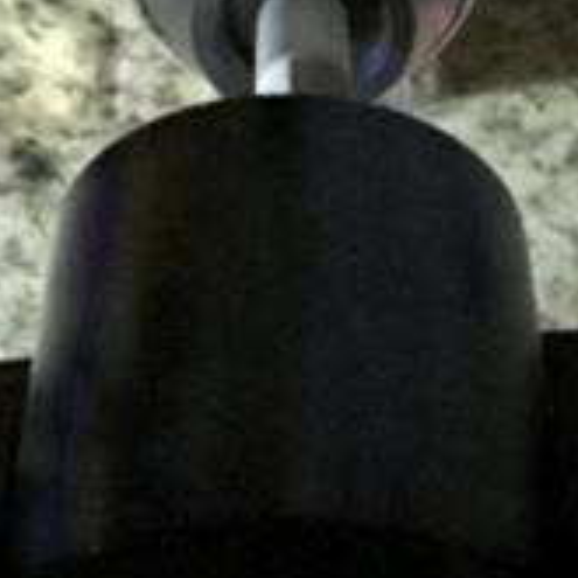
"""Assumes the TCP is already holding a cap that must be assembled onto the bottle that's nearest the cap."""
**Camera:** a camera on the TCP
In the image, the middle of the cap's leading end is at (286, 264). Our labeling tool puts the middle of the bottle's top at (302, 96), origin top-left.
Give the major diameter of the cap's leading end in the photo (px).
476 px
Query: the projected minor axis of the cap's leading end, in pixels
307 px
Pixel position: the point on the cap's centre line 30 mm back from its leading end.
(286, 507)
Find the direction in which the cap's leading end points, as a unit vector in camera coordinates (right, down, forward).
[0.05, -0.71, 0.70]
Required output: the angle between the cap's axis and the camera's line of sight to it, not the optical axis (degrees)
50°
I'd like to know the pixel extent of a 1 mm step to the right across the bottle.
8.0
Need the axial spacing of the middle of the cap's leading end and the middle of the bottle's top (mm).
31 mm
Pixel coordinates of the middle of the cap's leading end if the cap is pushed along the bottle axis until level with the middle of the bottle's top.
(287, 94)
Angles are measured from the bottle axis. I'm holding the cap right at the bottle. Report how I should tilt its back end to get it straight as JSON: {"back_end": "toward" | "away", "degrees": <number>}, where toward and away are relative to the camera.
{"back_end": "toward", "degrees": 7}
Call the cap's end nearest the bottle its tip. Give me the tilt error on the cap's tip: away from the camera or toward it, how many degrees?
Toward the camera, 7°
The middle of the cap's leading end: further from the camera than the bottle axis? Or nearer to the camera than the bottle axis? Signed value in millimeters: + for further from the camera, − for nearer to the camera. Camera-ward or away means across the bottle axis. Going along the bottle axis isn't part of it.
0
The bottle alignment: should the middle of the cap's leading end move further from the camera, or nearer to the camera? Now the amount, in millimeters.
0 mm
